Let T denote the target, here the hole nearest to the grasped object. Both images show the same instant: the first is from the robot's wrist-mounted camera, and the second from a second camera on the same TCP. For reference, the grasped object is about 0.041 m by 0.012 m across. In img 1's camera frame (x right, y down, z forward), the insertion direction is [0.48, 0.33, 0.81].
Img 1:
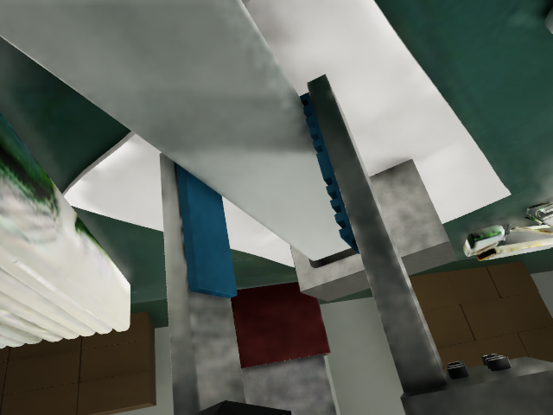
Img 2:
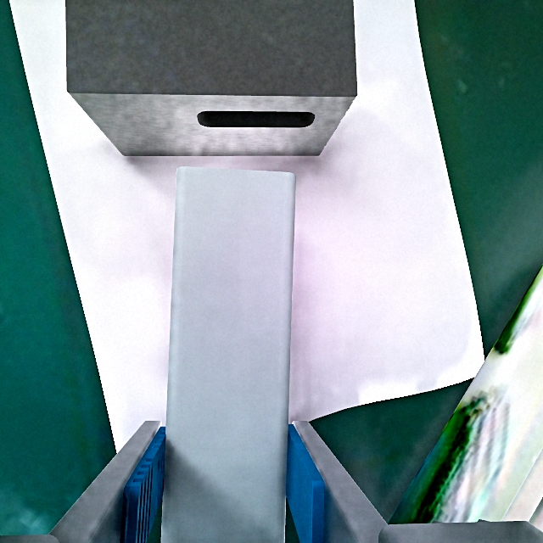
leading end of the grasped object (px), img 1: (341, 240)
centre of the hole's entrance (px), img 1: (339, 248)
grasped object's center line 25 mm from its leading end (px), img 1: (326, 225)
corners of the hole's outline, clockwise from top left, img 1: (306, 250), (369, 226), (376, 246), (311, 270)
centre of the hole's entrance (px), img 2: (256, 119)
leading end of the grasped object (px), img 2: (237, 174)
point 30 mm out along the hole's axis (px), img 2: (259, 202)
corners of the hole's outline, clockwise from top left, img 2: (195, 110), (317, 111), (310, 127), (199, 127)
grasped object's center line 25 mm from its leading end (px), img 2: (234, 245)
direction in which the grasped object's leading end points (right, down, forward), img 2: [0.03, -1.00, 0.03]
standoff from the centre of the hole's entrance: 21 mm
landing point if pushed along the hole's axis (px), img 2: (235, 115)
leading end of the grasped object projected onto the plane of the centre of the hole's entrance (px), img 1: (353, 249)
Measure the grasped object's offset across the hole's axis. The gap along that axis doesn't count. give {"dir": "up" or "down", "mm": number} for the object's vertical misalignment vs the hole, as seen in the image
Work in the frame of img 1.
{"dir": "down", "mm": 2}
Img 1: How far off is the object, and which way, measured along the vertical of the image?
2 mm toward the bottom
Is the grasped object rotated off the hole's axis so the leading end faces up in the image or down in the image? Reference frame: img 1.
down
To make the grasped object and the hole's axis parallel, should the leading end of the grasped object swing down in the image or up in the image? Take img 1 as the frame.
up
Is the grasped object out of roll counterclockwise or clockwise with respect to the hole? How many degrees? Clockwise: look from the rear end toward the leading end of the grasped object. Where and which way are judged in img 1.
1 degree counterclockwise
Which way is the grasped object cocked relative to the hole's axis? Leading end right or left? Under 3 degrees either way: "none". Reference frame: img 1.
left
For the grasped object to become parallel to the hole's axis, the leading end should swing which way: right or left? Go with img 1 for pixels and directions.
right
